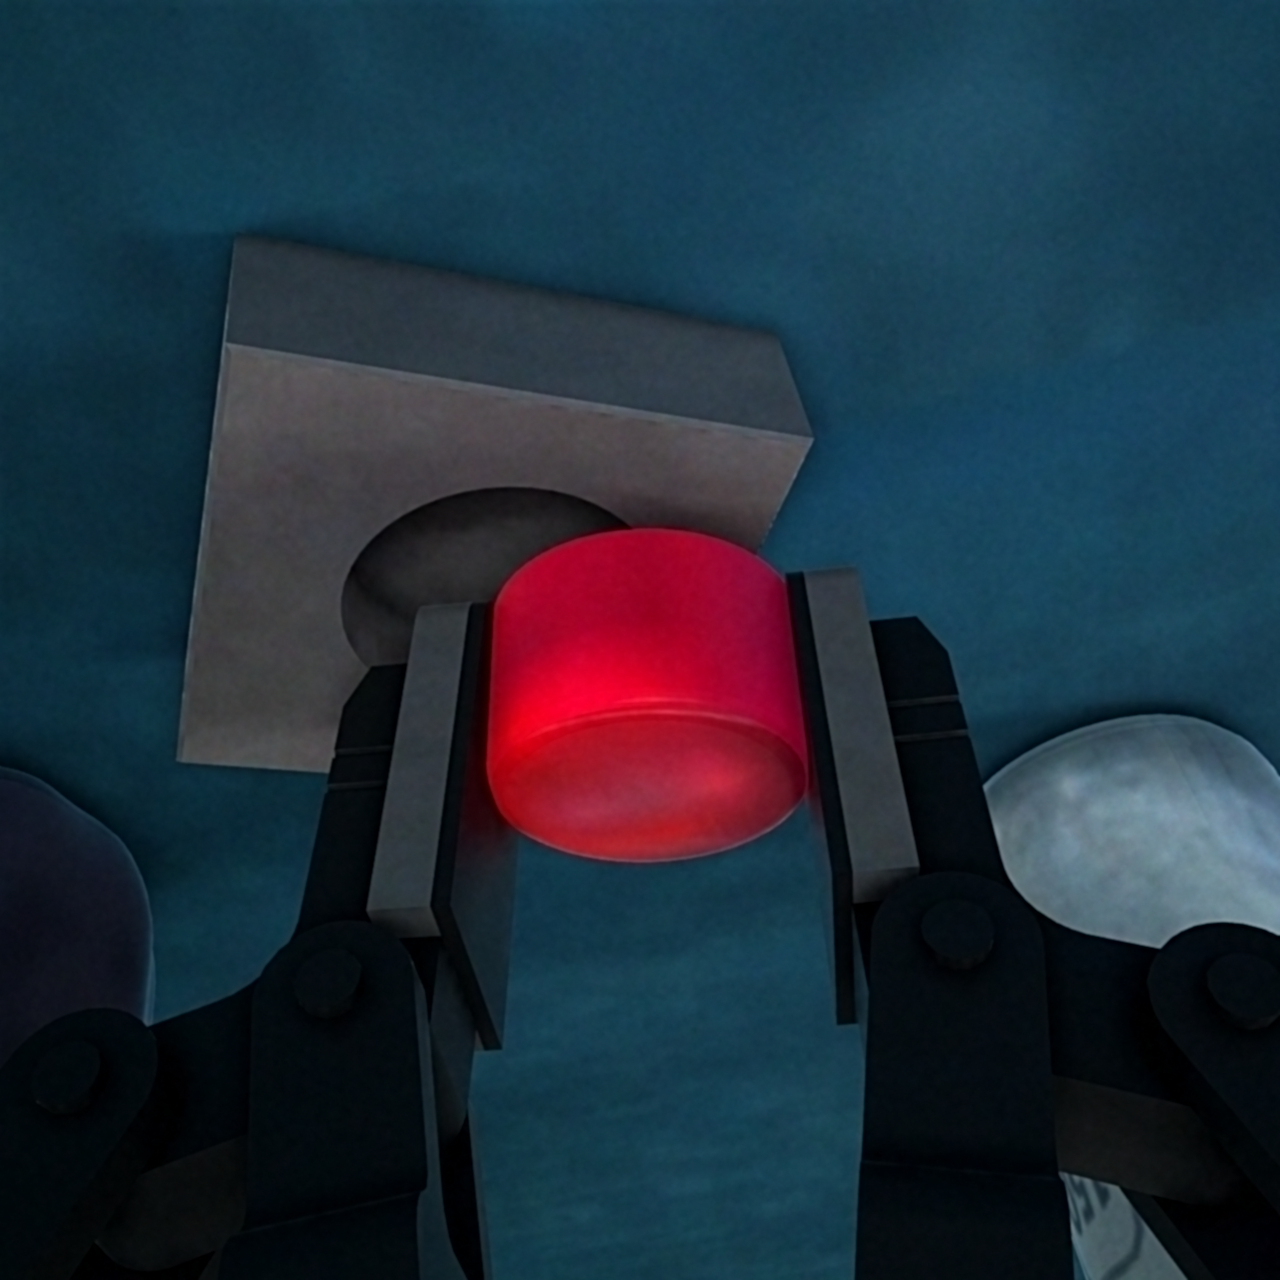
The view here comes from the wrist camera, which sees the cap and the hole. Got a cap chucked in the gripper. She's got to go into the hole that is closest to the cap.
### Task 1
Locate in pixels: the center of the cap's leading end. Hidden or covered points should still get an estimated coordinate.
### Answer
x=644, y=625

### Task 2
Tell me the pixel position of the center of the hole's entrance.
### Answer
x=503, y=608

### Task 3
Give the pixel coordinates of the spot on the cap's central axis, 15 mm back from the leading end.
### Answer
x=647, y=756

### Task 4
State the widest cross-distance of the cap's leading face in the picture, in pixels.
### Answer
302 px

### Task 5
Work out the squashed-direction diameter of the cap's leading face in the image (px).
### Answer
178 px

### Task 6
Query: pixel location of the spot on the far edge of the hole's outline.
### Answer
x=524, y=708

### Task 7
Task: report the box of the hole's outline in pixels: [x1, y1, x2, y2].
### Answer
[340, 486, 659, 711]

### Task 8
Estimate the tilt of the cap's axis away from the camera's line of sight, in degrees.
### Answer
54.2°

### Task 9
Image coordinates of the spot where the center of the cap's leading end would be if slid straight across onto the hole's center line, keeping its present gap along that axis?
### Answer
x=506, y=641

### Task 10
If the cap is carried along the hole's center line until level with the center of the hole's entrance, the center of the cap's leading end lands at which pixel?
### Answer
x=637, y=593

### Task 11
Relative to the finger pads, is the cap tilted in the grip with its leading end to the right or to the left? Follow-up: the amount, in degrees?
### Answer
Right, 0.8°

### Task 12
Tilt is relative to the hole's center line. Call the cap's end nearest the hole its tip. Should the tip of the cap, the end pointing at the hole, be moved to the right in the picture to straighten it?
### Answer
No

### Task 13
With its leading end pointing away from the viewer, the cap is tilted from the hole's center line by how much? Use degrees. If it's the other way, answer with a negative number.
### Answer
-7.0

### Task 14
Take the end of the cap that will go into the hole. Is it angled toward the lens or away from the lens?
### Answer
Toward the lens
